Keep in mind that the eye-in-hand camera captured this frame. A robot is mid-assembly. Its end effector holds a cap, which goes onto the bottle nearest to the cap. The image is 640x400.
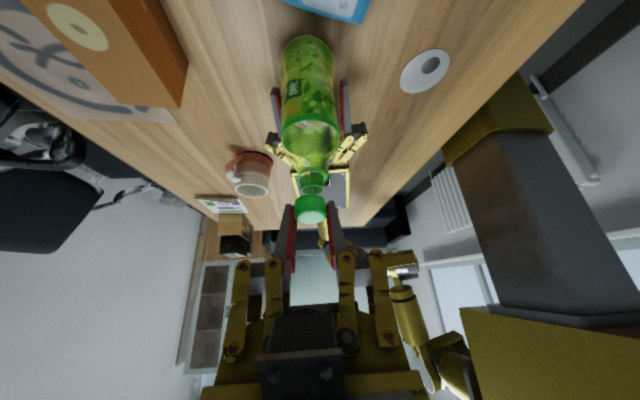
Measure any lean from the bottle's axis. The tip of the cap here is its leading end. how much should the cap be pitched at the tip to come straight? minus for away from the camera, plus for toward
+9°
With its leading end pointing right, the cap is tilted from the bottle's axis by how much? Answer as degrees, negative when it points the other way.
0
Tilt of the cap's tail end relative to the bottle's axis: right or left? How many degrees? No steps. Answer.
0°
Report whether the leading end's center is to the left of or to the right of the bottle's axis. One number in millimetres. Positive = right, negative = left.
-2.9
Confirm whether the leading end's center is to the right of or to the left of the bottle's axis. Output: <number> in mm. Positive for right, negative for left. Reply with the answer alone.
-2.9
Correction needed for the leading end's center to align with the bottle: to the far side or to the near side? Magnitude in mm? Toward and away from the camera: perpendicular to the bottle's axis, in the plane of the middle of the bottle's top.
Hard to tell from this view: probably between 3.0 mm to the near side and 8.0 mm to the far side. A closer look or another angle would help.
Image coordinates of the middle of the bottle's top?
[312, 190]
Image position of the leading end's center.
[310, 201]
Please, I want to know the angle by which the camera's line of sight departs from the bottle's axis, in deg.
65°
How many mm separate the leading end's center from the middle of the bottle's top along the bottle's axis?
13.4 mm
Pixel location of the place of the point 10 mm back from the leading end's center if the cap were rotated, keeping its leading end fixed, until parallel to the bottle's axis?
[310, 212]
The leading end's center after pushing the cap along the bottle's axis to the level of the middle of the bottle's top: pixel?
[309, 189]
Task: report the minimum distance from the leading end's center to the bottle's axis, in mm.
4.3 mm
